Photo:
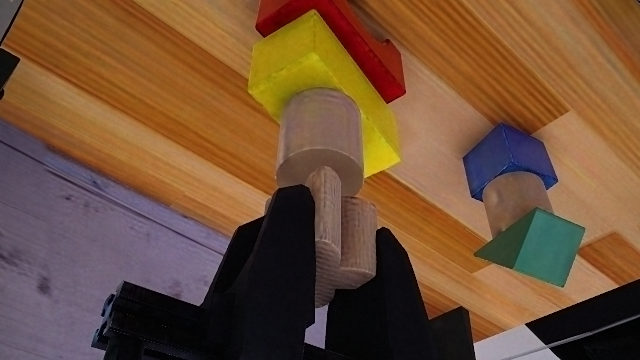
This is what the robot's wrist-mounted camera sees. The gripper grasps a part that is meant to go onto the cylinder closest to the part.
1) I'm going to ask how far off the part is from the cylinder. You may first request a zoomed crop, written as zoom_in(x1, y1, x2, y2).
zoom_in(220, 70, 510, 360)
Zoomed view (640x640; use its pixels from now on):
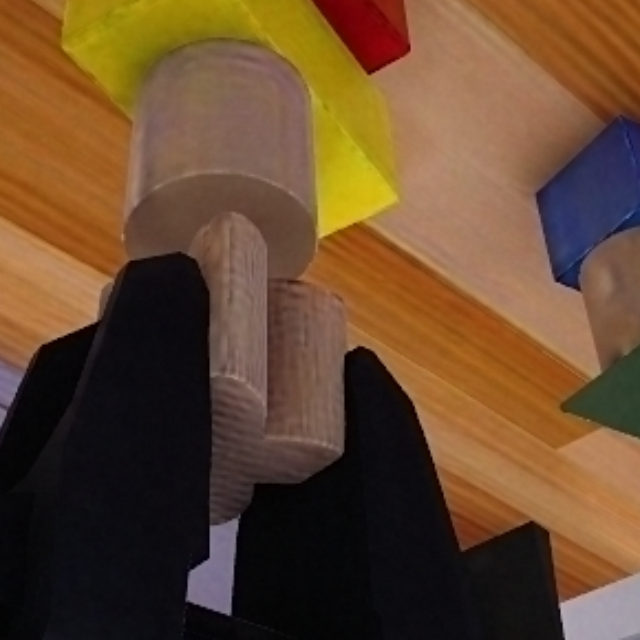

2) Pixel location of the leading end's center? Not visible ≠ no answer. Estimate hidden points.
(222, 298)

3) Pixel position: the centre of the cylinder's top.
(220, 242)

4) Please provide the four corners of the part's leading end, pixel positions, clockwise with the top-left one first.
(87, 292), (231, 205), (357, 304), (215, 377)

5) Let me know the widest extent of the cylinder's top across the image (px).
197 px

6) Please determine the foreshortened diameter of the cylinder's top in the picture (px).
133 px

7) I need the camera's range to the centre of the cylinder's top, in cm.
17.3 cm

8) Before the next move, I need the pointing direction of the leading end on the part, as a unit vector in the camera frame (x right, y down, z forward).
[0.03, -0.74, 0.67]

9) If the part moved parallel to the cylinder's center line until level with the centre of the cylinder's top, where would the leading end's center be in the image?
(224, 215)

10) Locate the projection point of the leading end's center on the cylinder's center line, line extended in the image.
(218, 325)

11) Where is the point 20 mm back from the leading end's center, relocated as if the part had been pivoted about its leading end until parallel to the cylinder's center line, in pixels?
(219, 425)

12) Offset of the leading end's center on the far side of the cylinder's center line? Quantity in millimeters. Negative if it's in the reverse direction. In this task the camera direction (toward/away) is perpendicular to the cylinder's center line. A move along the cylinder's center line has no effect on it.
-5.7

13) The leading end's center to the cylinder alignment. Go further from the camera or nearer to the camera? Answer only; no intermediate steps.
further

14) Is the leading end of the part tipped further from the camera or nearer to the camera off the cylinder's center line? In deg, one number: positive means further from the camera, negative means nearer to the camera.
-1

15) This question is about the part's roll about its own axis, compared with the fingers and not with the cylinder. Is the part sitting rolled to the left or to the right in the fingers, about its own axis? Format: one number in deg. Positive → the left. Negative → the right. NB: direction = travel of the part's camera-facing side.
-11
